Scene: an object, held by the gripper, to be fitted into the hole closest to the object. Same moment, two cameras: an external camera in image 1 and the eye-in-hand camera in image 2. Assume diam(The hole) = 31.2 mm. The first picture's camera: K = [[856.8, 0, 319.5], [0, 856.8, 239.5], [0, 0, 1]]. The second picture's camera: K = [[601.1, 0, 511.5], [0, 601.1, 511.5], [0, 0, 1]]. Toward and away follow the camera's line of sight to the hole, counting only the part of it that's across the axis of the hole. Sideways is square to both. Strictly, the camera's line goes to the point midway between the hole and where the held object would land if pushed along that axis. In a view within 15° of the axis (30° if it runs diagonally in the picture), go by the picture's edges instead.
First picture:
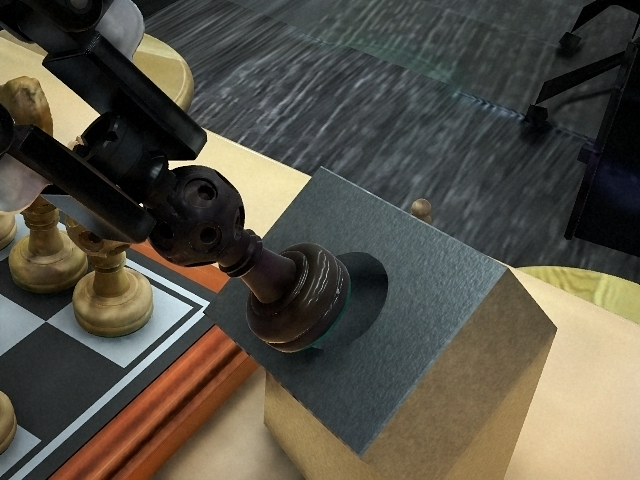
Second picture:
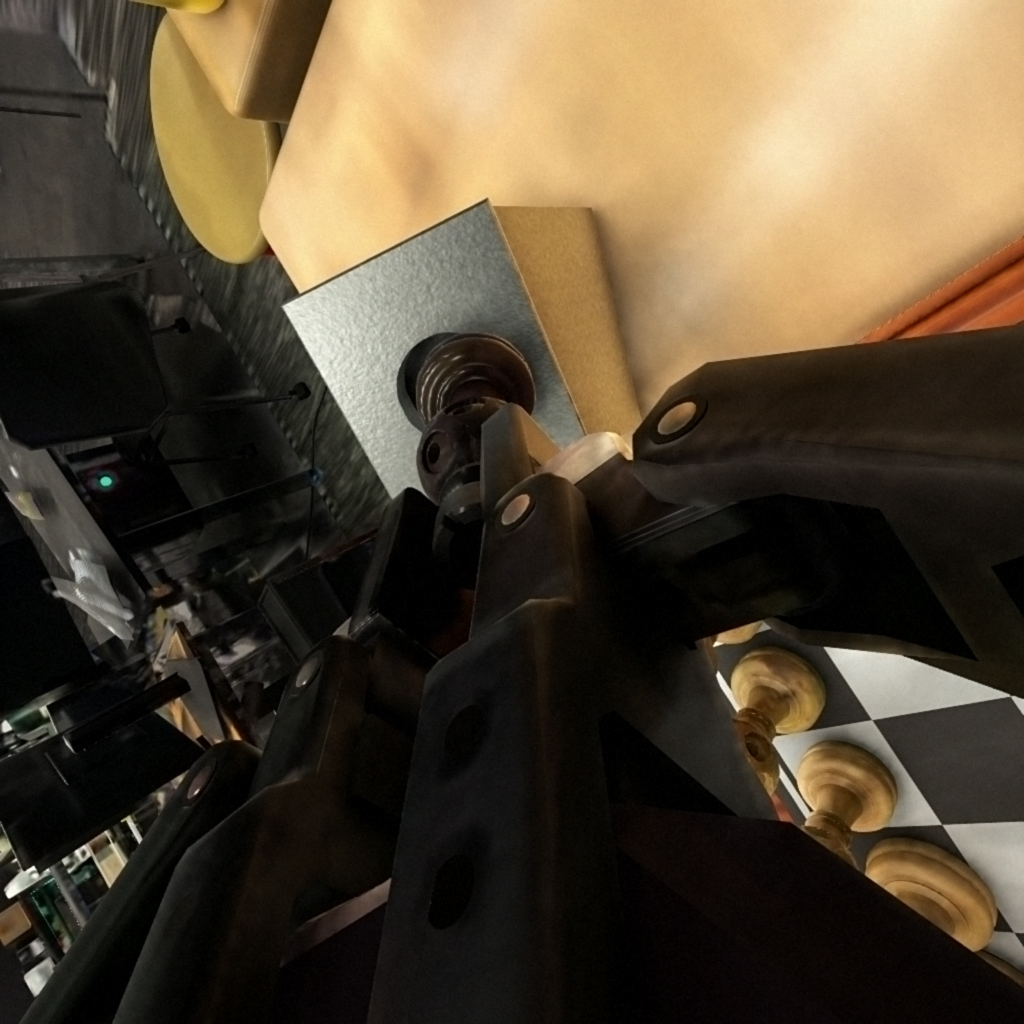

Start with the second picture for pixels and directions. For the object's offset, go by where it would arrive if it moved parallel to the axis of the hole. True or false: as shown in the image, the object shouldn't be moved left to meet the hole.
False
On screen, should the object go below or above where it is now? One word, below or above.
below
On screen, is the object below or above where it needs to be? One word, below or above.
above
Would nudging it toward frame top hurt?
Yes
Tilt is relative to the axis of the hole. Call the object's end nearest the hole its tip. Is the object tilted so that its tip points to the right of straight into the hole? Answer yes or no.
no
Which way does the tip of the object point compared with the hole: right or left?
Left
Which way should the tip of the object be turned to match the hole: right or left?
Right
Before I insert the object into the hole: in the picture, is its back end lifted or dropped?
Dropped
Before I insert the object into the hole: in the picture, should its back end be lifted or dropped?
Lifted
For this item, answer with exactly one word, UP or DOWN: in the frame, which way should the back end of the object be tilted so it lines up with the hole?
UP
